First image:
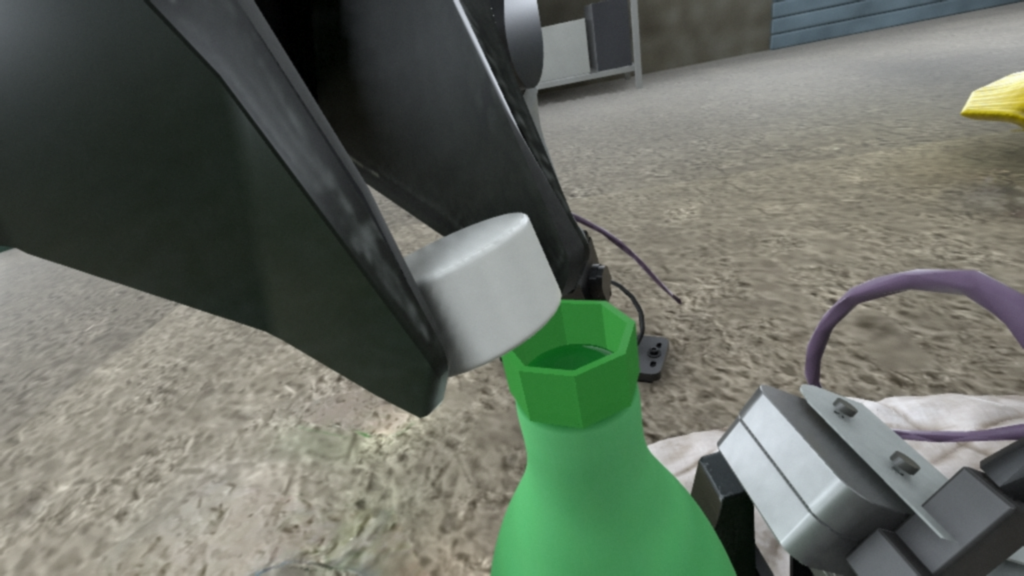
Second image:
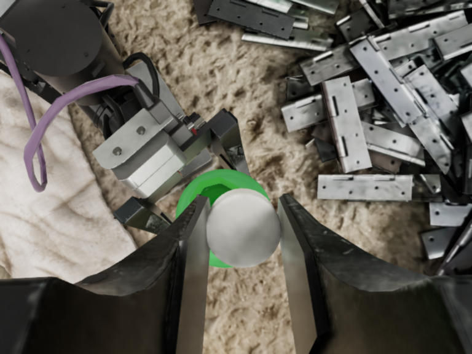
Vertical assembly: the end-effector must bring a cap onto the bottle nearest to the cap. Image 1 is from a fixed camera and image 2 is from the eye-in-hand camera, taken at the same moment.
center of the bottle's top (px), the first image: [566, 332]
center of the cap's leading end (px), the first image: [480, 329]
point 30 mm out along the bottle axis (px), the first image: [538, 168]
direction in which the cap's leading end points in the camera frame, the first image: [0.40, 0.87, 0.28]
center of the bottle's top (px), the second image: [216, 203]
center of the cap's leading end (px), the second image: [242, 222]
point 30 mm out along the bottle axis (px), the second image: [211, 194]
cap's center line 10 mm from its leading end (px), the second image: [242, 228]
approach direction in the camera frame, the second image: [0.01, 0.18, 0.98]
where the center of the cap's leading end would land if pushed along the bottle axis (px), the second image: [242, 223]
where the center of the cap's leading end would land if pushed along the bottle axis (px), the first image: [488, 357]

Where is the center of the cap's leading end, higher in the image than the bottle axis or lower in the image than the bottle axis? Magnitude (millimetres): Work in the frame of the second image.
8.9 mm lower

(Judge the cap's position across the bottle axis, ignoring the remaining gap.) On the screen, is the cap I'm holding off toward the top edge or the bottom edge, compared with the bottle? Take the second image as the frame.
bottom

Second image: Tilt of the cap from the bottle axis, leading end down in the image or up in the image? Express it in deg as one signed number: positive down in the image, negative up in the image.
-16

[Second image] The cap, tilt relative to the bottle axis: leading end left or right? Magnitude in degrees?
1° left

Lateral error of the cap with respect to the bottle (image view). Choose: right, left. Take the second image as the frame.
Right

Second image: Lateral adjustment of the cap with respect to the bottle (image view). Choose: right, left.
Left

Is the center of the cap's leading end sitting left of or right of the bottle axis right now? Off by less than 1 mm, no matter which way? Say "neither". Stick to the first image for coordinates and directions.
left

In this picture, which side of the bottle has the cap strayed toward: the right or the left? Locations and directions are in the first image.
It has strayed toward the left.
